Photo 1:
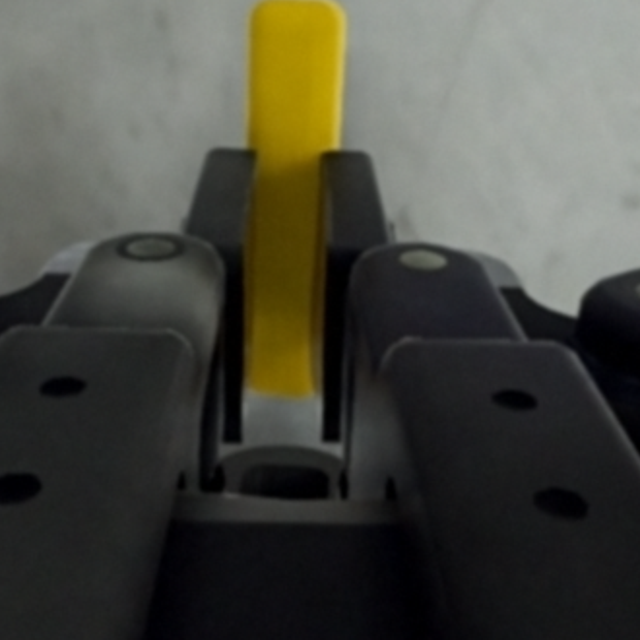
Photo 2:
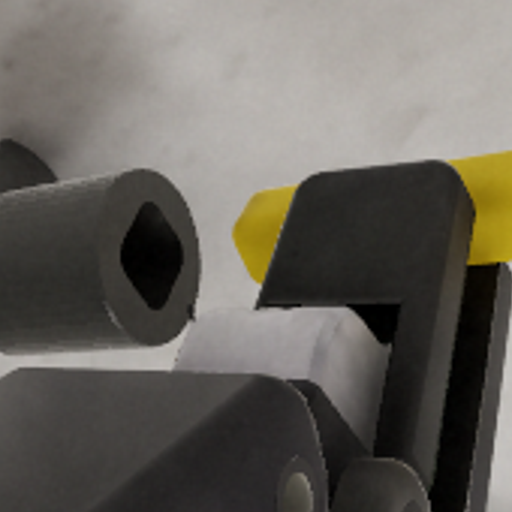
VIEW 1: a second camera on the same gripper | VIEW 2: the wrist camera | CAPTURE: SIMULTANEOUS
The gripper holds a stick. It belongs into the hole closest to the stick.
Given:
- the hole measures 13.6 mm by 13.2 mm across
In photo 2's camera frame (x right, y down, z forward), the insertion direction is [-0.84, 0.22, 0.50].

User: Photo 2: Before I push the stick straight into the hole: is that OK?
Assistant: Not yet. Twist the stick 8° counterclockwise, as seen from its tail end. Then push it straight in.
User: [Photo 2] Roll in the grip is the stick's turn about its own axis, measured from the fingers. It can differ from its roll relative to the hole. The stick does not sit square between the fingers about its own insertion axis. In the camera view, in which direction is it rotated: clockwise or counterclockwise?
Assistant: Clockwise
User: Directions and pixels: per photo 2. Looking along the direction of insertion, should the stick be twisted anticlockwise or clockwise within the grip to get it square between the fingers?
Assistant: anticlockwise
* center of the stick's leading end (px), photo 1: (284, 385)
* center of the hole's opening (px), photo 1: (284, 488)
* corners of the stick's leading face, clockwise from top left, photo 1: (259, 366), (326, 375), (312, 406), (240, 397)
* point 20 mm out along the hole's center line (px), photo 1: (288, 365)
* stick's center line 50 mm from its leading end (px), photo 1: (298, 20)
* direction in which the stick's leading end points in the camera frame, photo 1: [-0.04, 0.94, 0.34]
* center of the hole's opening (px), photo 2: (153, 255)
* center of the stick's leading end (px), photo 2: (248, 239)
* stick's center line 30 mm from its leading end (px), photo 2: (455, 212)
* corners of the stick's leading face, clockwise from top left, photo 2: (246, 188), (273, 245), (250, 293), (220, 233)
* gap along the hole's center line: 1.68 cm
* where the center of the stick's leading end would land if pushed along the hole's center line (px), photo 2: (152, 251)
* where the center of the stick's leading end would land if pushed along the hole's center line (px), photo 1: (281, 487)
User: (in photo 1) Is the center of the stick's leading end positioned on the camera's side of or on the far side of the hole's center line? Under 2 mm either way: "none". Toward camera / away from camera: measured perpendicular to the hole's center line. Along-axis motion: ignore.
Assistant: none
